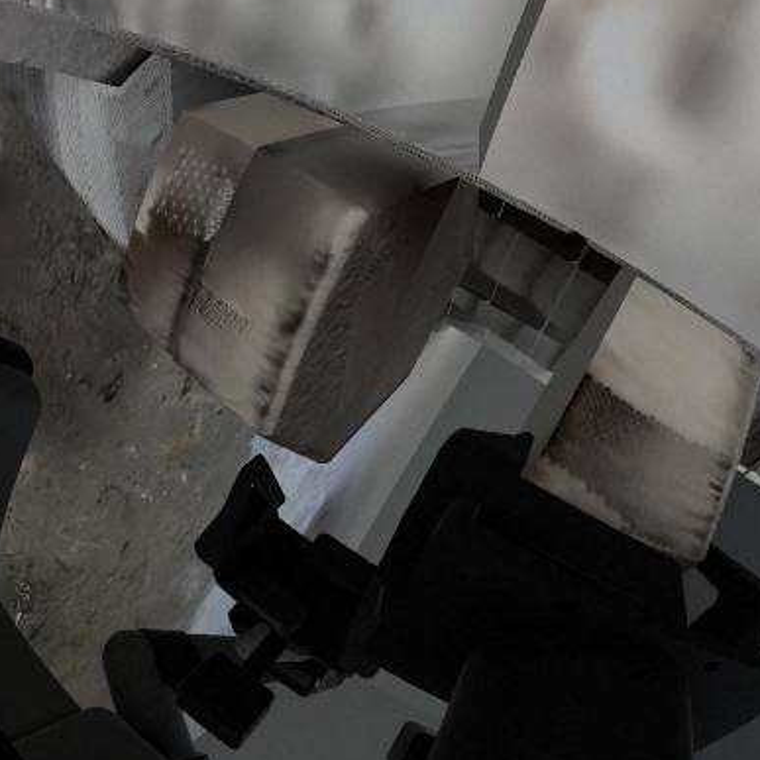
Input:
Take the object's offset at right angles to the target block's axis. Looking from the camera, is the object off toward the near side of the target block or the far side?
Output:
Near side
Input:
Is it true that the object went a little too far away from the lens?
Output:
No
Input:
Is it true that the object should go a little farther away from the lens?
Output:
Yes
